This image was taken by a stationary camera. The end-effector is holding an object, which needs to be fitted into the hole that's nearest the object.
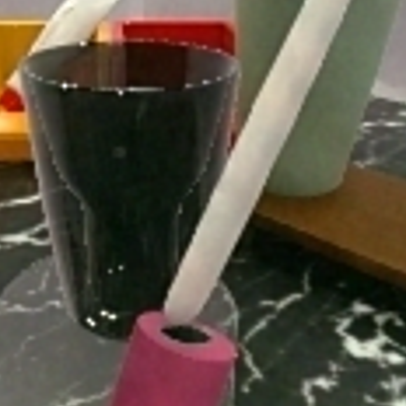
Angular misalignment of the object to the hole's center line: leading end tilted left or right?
Left
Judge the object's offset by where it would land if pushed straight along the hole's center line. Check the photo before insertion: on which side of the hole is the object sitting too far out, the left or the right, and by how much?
The left, 3.9 mm
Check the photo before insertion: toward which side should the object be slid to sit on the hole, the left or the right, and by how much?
The right, 3.9 mm
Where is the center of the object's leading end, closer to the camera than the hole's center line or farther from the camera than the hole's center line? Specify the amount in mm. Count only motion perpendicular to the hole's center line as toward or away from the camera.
Hard to tell from this view: somewhere between 11.0 mm closer and 2.0 mm farther. A closer look or another angle would help.
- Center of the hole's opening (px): [186, 334]
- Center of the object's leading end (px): [175, 322]
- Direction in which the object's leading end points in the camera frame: [-0.38, 0.89, 0.25]
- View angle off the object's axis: 67°
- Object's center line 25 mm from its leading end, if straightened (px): [203, 236]
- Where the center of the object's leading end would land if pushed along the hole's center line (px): [173, 329]
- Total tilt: 8°
